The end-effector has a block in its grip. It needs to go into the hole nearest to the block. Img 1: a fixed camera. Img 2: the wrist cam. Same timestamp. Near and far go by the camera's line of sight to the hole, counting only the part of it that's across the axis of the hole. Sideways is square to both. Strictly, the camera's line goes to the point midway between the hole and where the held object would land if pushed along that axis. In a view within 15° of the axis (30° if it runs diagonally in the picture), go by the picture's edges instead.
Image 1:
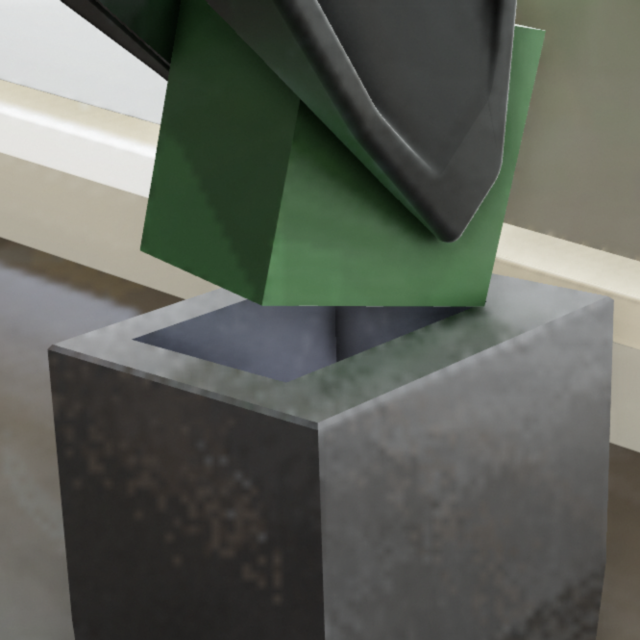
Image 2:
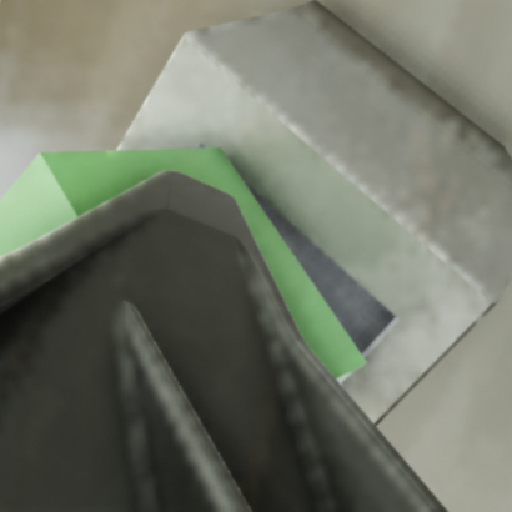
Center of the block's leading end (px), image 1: (314, 279)
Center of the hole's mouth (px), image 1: (312, 320)
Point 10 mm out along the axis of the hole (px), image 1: (310, 246)
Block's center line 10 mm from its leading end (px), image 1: (328, 204)
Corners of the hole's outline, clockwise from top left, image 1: (131, 339), (334, 269), (487, 301), (286, 382)
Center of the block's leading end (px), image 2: (234, 299)
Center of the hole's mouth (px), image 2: (251, 287)
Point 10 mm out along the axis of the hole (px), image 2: (220, 313)
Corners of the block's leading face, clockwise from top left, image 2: (220, 147), (367, 362), (248, 453), (124, 246)
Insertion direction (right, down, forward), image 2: [0.46, -0.24, 0.85]
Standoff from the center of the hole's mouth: 0.0056 m
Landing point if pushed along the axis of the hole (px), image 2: (251, 285)
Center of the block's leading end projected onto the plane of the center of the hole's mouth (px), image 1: (315, 320)
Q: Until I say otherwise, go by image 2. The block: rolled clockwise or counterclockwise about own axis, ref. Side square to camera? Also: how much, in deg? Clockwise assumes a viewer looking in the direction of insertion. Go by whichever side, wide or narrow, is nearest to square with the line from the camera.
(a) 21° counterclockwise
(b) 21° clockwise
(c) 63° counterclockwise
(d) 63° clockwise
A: a
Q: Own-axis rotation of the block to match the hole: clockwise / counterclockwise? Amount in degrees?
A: 8° counterclockwise
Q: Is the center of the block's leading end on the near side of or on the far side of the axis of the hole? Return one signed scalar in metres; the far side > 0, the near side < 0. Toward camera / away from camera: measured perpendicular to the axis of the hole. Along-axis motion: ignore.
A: -0.0003
